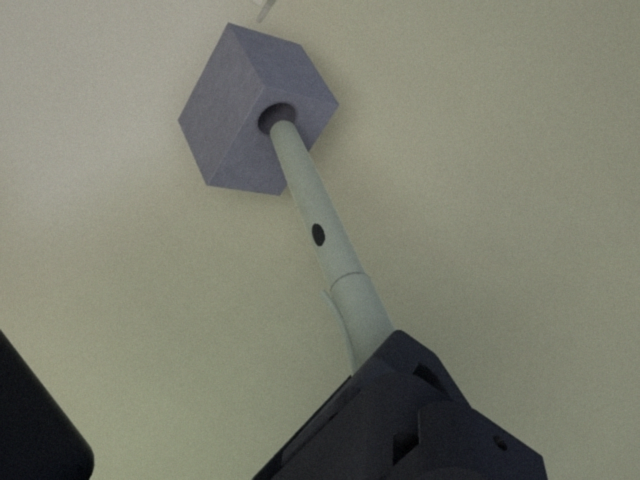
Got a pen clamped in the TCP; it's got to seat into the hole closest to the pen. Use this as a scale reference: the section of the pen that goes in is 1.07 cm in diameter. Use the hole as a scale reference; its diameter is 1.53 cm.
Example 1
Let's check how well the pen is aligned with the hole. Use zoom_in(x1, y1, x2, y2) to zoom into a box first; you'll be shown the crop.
zoom_in(230, 60, 370, 200)
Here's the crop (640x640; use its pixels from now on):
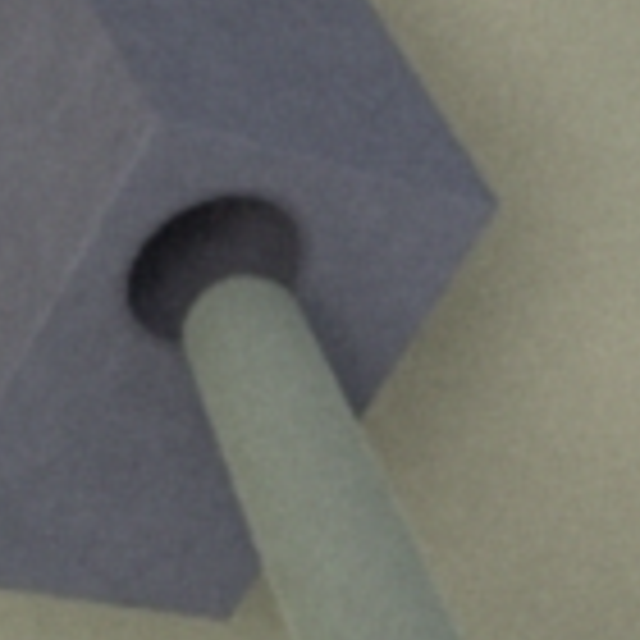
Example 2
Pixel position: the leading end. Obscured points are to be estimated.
(235, 314)
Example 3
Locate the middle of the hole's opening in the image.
(214, 270)
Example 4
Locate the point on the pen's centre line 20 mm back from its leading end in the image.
(296, 457)
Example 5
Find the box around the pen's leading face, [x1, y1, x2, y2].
[180, 266, 289, 361]
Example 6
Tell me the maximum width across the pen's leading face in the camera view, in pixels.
113
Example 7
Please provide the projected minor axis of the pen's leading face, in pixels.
91
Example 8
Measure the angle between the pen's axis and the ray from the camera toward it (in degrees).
37
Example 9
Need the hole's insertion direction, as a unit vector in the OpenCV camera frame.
[-0.39, -0.72, 0.57]
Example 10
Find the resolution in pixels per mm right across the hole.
12.1
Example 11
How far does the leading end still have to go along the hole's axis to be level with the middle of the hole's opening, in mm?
2.9 mm
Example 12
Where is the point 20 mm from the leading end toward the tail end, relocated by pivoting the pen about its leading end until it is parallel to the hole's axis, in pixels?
(325, 475)
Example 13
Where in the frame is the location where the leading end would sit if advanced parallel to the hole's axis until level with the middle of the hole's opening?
(222, 292)
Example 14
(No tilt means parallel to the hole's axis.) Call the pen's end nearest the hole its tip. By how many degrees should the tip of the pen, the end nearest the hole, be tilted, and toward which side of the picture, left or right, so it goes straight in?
4° to the left
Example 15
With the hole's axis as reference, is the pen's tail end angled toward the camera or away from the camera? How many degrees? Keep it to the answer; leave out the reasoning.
9 deg toward
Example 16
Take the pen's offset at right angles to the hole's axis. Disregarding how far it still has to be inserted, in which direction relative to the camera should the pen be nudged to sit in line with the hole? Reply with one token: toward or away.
toward
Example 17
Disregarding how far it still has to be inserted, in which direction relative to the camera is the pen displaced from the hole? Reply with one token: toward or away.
away
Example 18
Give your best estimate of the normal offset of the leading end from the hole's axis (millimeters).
2.7
